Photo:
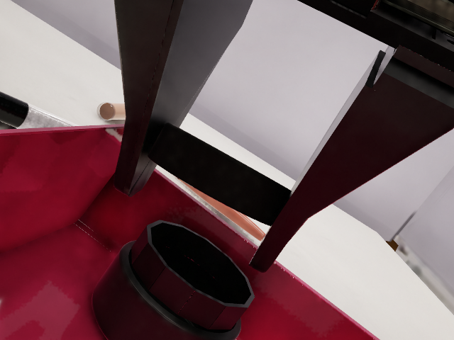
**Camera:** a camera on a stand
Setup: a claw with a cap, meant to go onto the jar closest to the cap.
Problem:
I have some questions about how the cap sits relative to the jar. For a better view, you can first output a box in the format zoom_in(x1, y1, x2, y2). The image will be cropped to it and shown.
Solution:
zoom_in(120, 80, 380, 340)
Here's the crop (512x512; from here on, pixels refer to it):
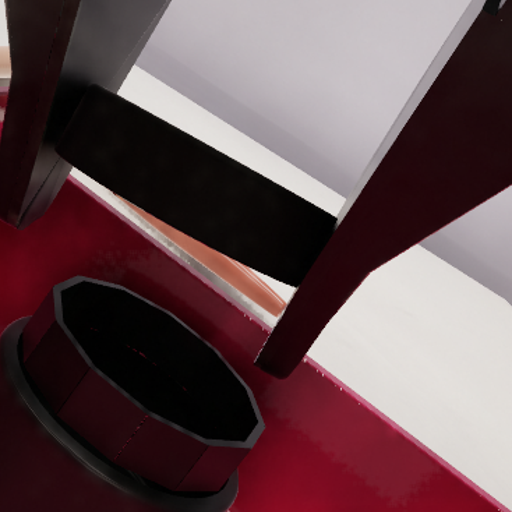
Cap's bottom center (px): (179, 220)
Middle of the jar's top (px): (160, 357)
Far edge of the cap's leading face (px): (190, 216)
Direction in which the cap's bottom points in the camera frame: [-0.49, 0.87, 0.02]
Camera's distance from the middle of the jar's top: 16.9 cm
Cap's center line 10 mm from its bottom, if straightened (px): (213, 172)
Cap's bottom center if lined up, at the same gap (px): (225, 270)
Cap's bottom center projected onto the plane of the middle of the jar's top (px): (118, 304)

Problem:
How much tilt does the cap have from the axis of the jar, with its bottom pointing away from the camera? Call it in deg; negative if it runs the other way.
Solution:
-11

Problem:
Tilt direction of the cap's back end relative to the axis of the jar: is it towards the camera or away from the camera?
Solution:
Away

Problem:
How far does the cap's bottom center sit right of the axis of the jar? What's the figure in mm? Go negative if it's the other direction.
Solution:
-10.8

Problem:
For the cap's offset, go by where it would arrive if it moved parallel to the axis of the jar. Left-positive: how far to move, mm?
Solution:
-10.8 mm

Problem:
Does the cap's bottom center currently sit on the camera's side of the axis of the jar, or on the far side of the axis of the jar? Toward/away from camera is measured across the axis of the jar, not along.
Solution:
Far side

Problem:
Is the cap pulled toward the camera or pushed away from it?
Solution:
pushed
